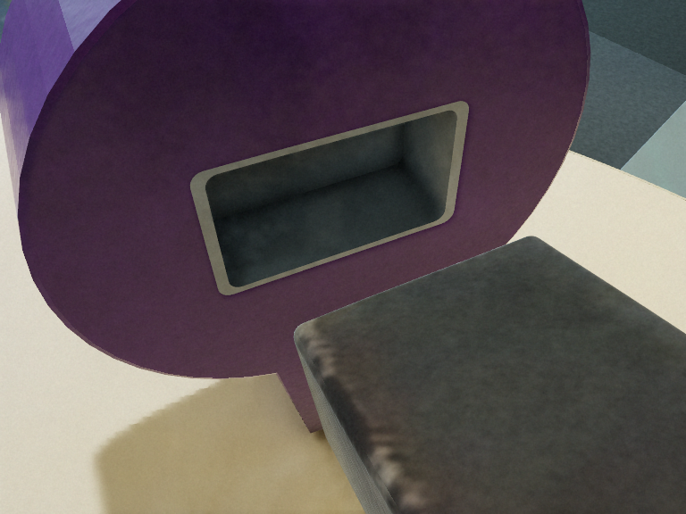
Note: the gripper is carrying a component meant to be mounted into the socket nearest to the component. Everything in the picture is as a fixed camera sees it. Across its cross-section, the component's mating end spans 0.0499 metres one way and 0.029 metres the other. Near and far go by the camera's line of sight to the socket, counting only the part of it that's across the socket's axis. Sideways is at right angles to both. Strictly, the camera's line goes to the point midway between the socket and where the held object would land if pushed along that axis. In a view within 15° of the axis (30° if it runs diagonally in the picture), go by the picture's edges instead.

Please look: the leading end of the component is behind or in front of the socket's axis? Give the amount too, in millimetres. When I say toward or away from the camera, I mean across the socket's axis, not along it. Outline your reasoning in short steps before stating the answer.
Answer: Leading end at (424, 332), socket at (340, 201)
Gap along the axis ≈ 36.8 mm
Pushed straight in, it lands at (347, 206)
Its miss has a component of 8.2 px away from the viewer
Scale that way ≈ 2.95 px/mm
Offset = 8.2 / 2.95 = 2.8 mm
So: behind, 2.8 mm
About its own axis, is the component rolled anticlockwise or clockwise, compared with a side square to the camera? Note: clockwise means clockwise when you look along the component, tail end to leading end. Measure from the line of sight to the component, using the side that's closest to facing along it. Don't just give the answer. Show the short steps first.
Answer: Across its leading end, its midline runs from (307, 383) to (533, 285)
Square to the camera, that would run from (329, 416) to (521, 247)
So it's rolled about 24° clockwise
So: clockwise
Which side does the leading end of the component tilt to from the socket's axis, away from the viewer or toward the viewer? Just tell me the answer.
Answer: away
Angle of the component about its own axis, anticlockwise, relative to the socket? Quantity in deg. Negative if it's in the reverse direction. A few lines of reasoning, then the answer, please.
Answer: Across its leading end, its midline runs from (307, 383) to (533, 285)
Matched to the socket, that would run from (305, 377) to (533, 291)
So it's rolled about 3° anticlockwise
So: 3
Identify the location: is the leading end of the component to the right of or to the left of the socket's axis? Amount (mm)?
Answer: right, 0.7 mm
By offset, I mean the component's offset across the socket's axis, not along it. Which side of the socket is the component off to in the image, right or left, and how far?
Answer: Right, 0.7 mm
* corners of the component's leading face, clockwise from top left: (288, 323), (529, 225), (536, 339), (324, 436)
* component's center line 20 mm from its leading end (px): (481, 396)
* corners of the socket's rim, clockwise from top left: (203, 178), (460, 103), (443, 218), (229, 290)
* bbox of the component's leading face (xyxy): [288, 225, 536, 436]
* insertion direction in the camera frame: [-0.40, -0.70, 0.60]
